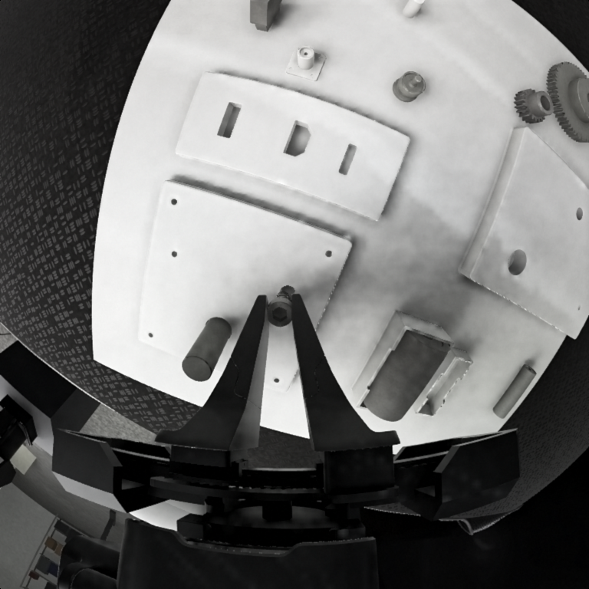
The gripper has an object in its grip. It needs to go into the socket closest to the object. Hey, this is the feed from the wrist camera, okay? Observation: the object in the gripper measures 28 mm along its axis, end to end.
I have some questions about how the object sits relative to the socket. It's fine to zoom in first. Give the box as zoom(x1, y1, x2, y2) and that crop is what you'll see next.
zoom(210, 250, 310, 350)
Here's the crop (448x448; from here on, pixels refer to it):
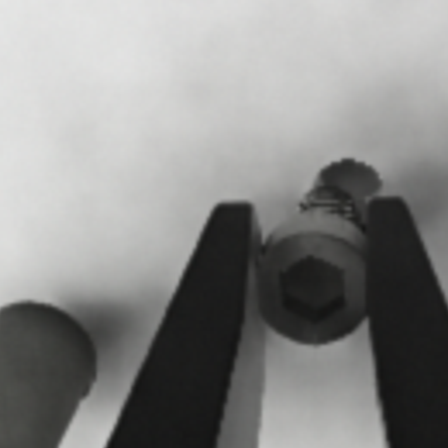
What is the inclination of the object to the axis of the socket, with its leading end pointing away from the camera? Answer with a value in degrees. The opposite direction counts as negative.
7
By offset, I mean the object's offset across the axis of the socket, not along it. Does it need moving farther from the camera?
No.
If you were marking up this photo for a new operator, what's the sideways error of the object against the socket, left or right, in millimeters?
Left, 2.1 mm
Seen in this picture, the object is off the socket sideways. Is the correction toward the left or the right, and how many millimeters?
Toward the right, 2.1 mm
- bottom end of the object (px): [327, 216]
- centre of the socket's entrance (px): [348, 194]
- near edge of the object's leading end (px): [333, 185]
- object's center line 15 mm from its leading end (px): [320, 252]
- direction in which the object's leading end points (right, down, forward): [0.02, -0.26, 0.97]
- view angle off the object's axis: 16°
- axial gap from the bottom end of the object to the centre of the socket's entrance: 0.6 mm
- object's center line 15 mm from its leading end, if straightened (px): [317, 266]
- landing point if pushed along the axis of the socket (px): [327, 214]
